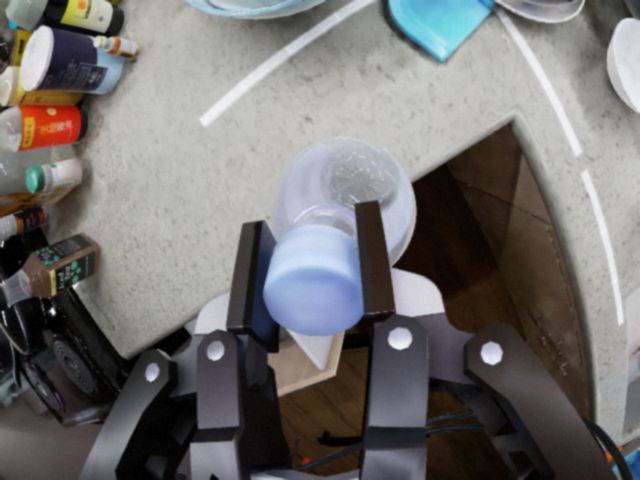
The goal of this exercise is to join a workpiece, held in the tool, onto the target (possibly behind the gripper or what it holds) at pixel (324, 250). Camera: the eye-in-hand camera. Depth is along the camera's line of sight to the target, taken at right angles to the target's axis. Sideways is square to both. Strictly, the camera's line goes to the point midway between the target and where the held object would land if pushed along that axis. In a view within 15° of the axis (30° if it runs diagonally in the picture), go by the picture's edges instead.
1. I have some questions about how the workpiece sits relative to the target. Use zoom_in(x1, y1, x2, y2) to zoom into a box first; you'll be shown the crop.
zoom_in(230, 180, 370, 320)
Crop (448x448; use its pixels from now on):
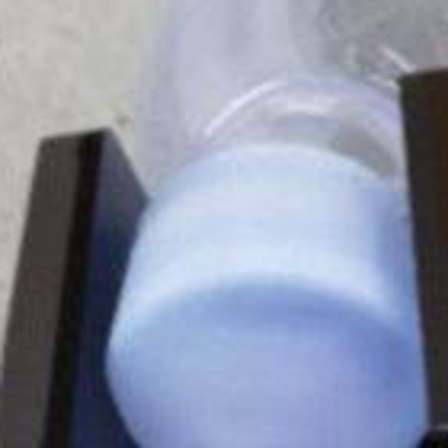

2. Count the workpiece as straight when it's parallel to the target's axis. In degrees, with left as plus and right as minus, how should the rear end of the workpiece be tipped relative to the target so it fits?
+13°

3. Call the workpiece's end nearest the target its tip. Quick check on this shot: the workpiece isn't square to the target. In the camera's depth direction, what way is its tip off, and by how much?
Toward the camera, 13°

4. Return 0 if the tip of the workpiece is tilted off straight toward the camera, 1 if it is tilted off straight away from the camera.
0

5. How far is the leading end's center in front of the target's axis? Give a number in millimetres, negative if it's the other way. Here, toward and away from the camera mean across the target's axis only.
-2.9

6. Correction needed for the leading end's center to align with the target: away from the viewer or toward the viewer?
toward
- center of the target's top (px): (303, 225)
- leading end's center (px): (281, 269)
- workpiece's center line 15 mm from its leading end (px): (270, 373)
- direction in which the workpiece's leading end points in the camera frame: [0.06, -0.56, 0.83]
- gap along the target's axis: 6.0 mm
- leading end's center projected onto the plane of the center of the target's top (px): (292, 248)
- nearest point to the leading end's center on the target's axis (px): (293, 245)
